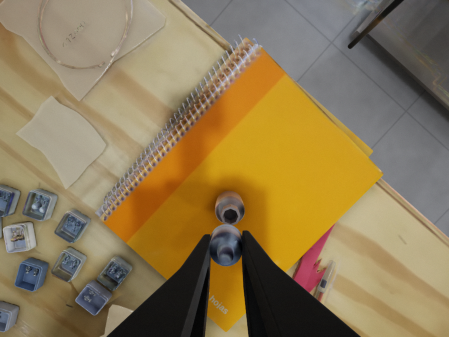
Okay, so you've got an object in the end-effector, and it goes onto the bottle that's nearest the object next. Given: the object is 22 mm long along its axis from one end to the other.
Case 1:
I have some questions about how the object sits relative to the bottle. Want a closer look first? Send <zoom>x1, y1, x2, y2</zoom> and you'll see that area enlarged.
<zoom>180, 190, 280, 290</zoom>
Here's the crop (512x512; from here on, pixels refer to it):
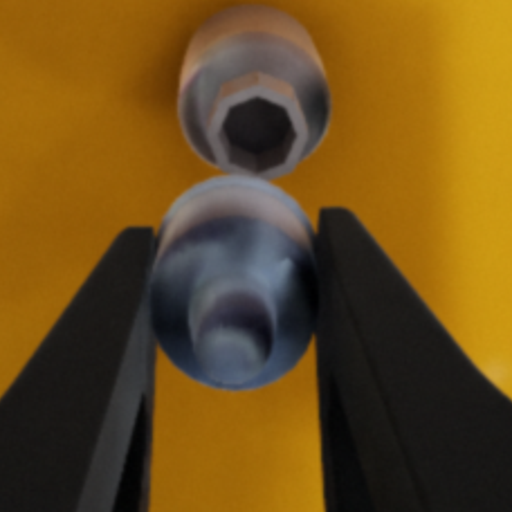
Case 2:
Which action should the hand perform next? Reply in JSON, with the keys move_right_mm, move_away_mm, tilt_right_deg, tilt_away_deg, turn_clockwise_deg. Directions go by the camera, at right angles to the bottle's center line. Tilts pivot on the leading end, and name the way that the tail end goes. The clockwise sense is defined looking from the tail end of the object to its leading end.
{"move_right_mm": 2.5, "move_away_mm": -4.3, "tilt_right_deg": 0, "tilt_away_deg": 3, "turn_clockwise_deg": 0}
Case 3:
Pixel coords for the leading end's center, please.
(237, 257)
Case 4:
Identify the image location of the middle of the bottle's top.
(257, 134)
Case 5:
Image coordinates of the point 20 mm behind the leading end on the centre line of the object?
(234, 341)
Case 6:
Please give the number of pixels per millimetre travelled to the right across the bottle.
7.9
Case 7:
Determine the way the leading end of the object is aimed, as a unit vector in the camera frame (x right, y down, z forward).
[0.02, -0.01, 1.00]
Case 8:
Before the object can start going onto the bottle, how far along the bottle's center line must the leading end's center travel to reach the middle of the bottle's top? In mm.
29 mm
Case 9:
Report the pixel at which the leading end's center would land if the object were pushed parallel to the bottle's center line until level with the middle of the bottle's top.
(238, 168)
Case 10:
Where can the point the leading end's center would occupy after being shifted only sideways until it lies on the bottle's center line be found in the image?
(262, 215)
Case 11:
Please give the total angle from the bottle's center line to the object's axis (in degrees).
2.8°
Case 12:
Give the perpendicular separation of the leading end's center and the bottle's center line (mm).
5 mm
